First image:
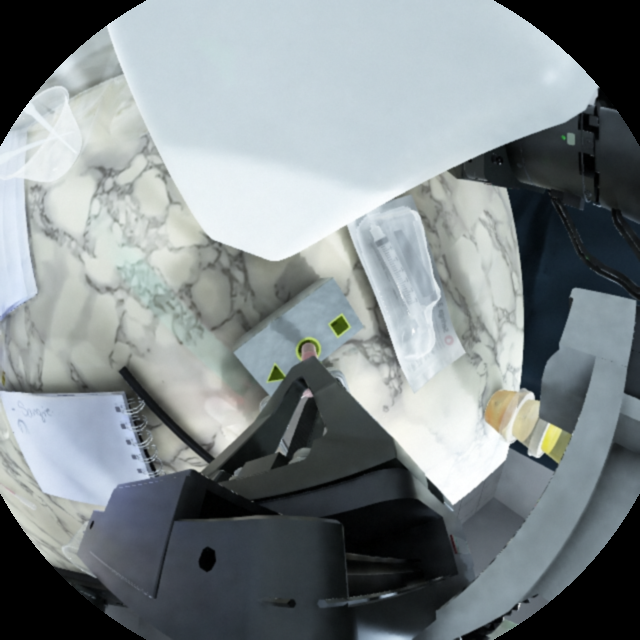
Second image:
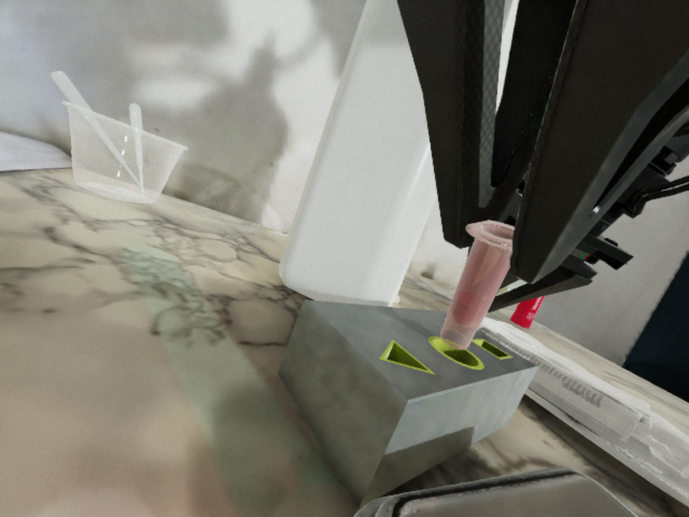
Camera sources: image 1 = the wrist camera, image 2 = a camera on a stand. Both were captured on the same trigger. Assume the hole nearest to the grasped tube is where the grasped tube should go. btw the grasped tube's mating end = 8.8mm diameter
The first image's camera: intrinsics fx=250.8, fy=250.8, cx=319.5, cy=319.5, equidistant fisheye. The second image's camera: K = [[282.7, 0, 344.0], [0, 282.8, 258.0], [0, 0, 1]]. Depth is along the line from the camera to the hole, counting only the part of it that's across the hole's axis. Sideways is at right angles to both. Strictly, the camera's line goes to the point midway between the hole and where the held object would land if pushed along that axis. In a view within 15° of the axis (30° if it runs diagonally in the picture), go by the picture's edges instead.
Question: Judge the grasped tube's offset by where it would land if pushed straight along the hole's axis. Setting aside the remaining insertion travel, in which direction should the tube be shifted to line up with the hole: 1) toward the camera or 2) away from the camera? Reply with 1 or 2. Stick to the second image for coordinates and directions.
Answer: 1
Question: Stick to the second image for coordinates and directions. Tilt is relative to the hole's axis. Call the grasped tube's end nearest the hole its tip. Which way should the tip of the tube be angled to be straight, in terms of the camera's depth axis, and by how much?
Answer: Toward the camera, 21.6°
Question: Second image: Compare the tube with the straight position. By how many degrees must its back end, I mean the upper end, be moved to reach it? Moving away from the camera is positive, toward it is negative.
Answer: +21.6°
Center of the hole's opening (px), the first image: (308, 350)
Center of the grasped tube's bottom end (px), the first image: (308, 348)
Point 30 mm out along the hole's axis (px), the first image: (326, 365)
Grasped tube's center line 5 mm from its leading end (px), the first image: (309, 353)
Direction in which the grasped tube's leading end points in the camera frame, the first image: [-0.09, -0.43, 0.90]
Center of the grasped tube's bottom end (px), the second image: (454, 338)
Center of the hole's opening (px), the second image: (455, 351)
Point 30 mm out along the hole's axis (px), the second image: (503, 250)
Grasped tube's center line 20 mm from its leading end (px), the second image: (480, 278)
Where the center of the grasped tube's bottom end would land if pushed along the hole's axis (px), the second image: (450, 347)
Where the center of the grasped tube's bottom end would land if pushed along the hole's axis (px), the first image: (307, 347)
